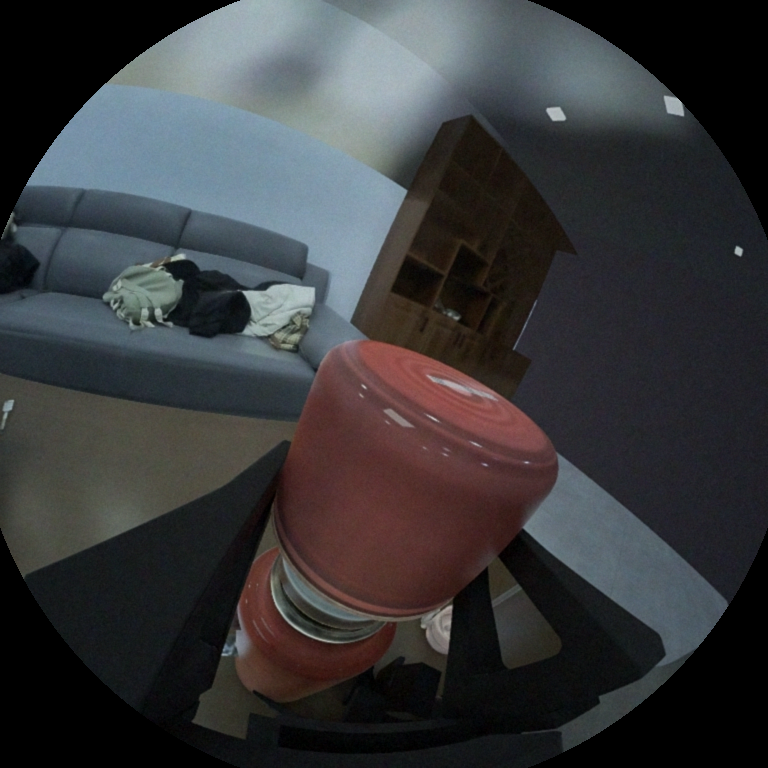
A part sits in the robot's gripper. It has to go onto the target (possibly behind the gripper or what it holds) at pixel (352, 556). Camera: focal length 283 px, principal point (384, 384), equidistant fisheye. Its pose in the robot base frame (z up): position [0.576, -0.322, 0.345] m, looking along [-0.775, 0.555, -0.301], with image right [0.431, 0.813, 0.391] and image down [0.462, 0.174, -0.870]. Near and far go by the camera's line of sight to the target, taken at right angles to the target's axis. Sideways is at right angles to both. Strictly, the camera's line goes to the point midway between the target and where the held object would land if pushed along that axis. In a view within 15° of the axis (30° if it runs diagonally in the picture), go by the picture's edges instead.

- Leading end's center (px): (376, 526)
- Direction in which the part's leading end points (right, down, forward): [-0.39, 0.87, 0.30]
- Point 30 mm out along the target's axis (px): (384, 506)
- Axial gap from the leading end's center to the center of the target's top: 24.9 mm
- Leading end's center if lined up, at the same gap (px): (378, 516)
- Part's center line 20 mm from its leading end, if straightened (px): (404, 481)
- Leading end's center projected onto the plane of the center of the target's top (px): (350, 565)
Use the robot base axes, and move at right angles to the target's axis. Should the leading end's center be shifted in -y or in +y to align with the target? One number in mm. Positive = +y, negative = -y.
2.5
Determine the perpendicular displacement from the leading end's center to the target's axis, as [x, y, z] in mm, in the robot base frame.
[-3.7, 2.5, 0.0]
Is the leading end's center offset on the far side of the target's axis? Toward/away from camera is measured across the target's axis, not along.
No
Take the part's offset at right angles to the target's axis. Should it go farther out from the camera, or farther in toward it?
Farther out from the camera, 4.3 mm.
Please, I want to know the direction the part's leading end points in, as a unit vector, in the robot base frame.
[0.00, 0.00, -1.00]
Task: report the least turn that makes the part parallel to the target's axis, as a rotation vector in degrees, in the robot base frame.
[0, 0, 0]
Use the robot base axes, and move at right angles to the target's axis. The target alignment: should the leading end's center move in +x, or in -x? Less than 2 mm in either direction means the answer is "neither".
-x
